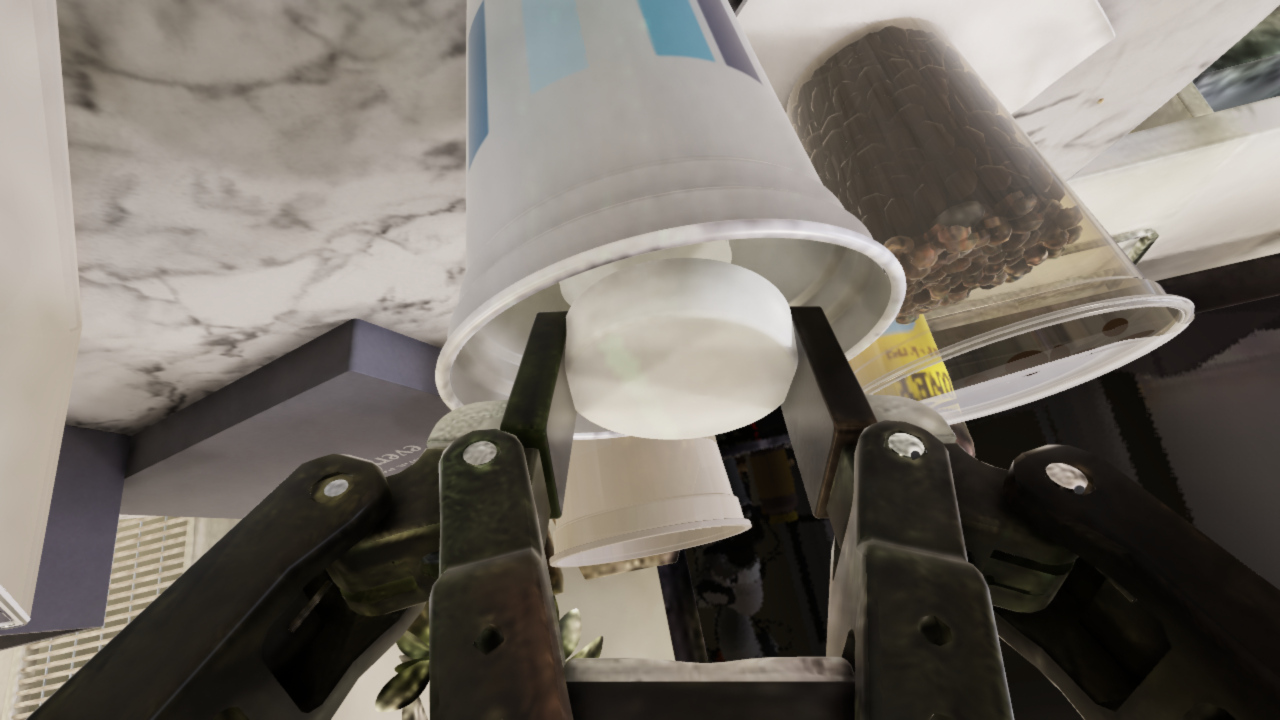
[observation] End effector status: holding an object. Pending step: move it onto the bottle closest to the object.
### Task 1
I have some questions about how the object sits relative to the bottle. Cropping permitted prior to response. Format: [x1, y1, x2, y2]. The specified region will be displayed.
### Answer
[470, 80, 880, 490]
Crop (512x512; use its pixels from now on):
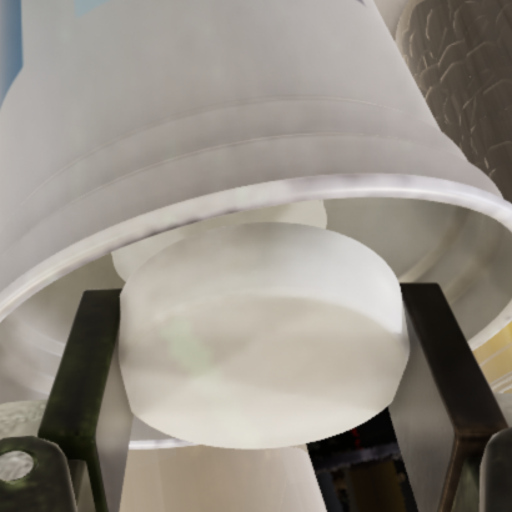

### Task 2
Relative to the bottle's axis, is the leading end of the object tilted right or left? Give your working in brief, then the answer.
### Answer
Leading end at (257, 318)
10 mm back along its center line: (261, 369)
If it were straight, that would be at (270, 373)
The difference has a component of 8.4 px left
At about 6.24 px/mm, that's 8.4 / 6.24 = 1.3 mm
Its tail end leans asin(1.3 / 10) = 7° that way, so its leading end points right
Answer: Right

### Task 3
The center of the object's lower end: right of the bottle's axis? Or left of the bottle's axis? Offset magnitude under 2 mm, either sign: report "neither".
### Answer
Right

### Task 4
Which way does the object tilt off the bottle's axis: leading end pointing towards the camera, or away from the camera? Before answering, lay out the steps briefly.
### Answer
If it were straight, the object would be seen about 66° from end-on
It's seen about 54° from end-on
Its tail end leans 66 - 54 = 12° towards the camera, so its leading end points away from the camera
Answer: Away

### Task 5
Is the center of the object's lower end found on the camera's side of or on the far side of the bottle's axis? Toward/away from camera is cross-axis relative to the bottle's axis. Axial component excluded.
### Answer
Camera's side

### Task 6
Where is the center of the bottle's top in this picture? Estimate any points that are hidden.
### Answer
(220, 246)

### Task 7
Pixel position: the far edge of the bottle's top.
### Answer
(232, 293)

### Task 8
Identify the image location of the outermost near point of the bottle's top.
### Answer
(205, 184)

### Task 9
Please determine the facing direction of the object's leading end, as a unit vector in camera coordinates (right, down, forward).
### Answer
[-0.02, -0.83, 0.56]

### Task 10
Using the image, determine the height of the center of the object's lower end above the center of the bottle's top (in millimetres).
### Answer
19.6 mm

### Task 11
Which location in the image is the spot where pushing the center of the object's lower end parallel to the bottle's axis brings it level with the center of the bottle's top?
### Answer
(234, 219)
